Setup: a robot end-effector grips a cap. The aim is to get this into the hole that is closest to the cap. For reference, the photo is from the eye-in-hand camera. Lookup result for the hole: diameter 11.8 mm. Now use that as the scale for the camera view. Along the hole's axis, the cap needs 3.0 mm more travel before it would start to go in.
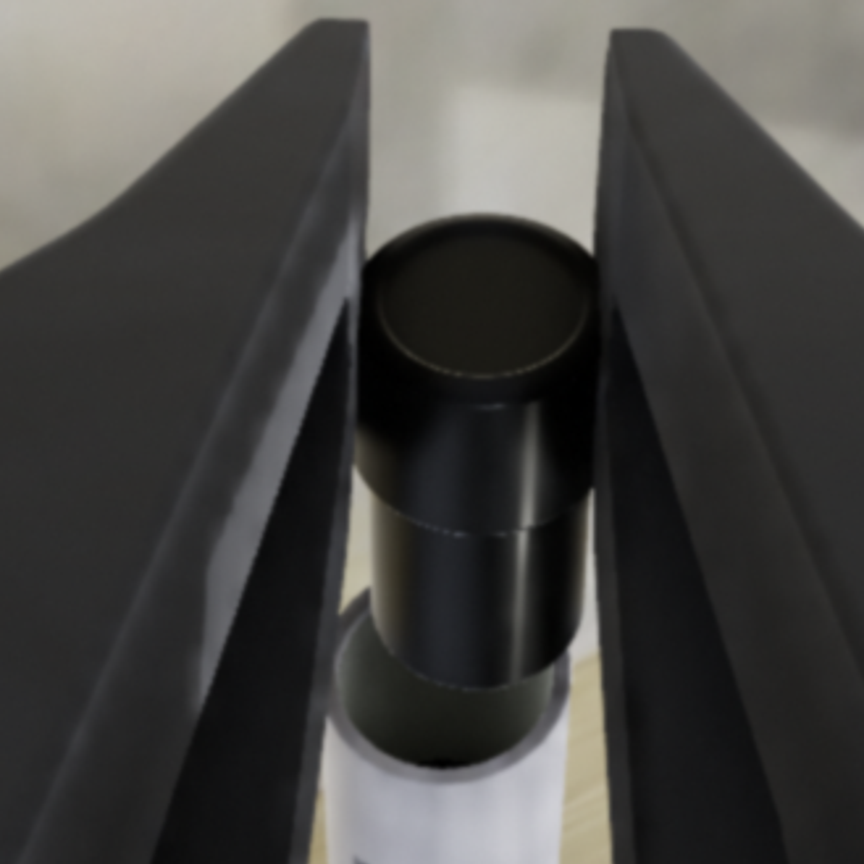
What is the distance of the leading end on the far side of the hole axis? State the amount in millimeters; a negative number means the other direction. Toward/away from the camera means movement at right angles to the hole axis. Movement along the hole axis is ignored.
2

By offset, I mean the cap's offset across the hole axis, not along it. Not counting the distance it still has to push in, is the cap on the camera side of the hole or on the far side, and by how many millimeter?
On the far side, 2 mm.

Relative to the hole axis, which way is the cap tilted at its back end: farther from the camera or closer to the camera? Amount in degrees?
4° farther

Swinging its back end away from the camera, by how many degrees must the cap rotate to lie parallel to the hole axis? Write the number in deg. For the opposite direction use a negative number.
-4

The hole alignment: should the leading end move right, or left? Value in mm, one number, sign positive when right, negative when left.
-2

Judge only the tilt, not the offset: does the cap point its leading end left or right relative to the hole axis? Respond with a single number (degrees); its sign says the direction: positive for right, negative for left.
0
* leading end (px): (478, 605)
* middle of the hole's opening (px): (445, 667)
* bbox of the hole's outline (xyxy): [337, 575, 553, 766]
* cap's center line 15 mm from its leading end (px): (481, 420)
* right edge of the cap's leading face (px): (583, 606)
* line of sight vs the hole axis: 33°
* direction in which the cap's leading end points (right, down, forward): [-0.03, 0.82, 0.57]
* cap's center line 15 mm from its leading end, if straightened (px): (482, 435)
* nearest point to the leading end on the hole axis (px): (446, 635)
